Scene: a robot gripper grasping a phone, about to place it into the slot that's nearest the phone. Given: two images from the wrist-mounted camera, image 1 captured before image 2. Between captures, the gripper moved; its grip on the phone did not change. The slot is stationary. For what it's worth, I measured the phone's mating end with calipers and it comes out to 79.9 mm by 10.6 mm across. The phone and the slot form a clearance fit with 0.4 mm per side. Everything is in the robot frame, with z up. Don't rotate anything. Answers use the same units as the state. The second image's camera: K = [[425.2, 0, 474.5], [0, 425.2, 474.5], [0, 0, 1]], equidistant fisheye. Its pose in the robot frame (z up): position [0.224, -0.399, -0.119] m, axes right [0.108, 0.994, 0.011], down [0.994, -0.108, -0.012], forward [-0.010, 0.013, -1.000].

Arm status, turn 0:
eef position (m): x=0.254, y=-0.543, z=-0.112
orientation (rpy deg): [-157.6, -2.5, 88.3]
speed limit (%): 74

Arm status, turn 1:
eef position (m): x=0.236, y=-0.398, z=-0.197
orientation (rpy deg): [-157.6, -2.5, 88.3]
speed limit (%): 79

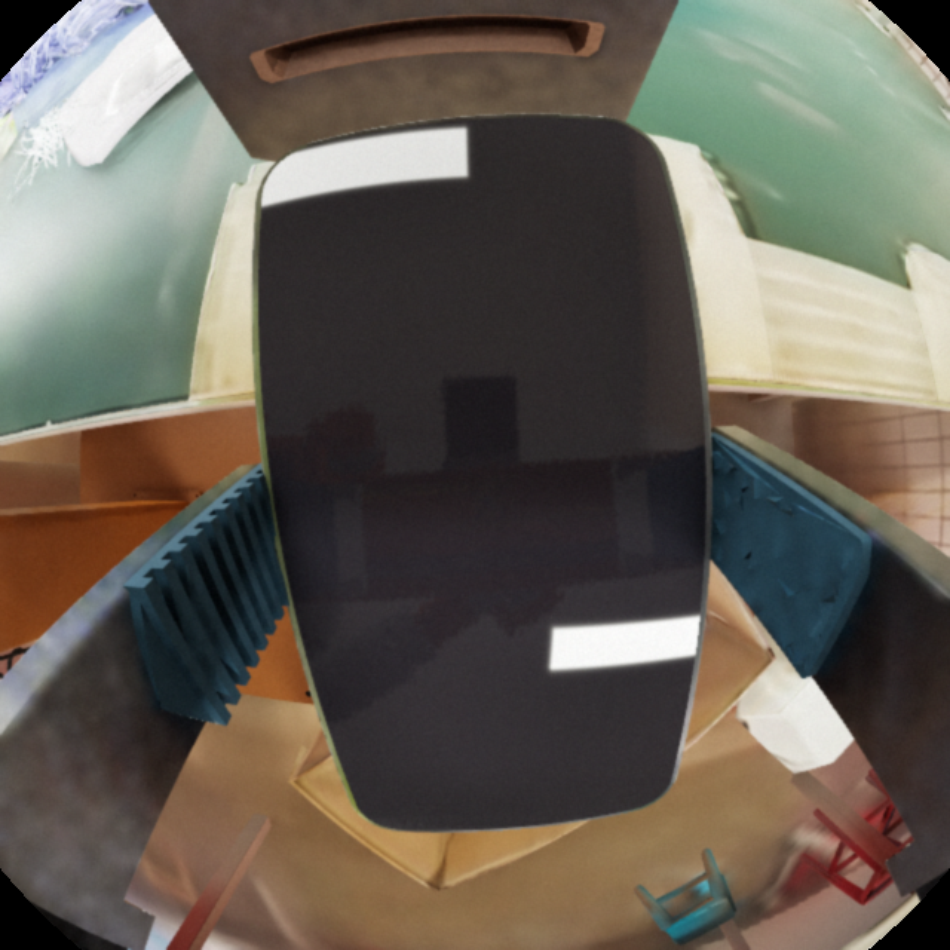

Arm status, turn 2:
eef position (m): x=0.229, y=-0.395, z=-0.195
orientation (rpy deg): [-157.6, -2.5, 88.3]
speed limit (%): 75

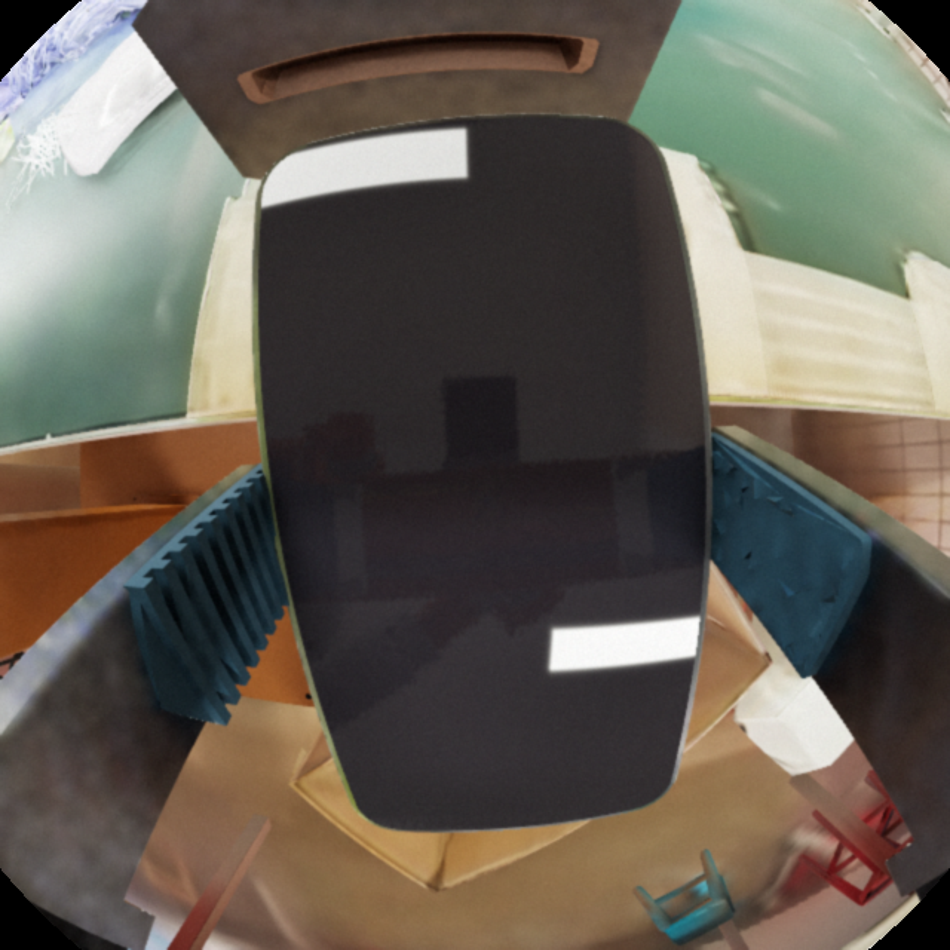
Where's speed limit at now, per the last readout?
75%
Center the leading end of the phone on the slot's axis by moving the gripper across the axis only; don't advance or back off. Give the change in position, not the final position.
x=0.000, y=-0.008, z=-0.001
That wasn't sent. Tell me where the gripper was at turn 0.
x=0.254, y=-0.543, z=-0.112
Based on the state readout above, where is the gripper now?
x=0.229, y=-0.395, z=-0.195
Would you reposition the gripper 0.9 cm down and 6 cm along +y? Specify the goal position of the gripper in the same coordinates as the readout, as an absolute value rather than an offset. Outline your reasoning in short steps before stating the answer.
Now at x=0.229, y=-0.395, z=-0.195
Move by x=0.000, y=0.060, z=-0.009
x: 0.229 + 0.000 = 0.229
y: -0.395 + 0.060 = -0.335
z: -0.195 - 0.009 = -0.204
So: x=0.229, y=-0.335, z=-0.204
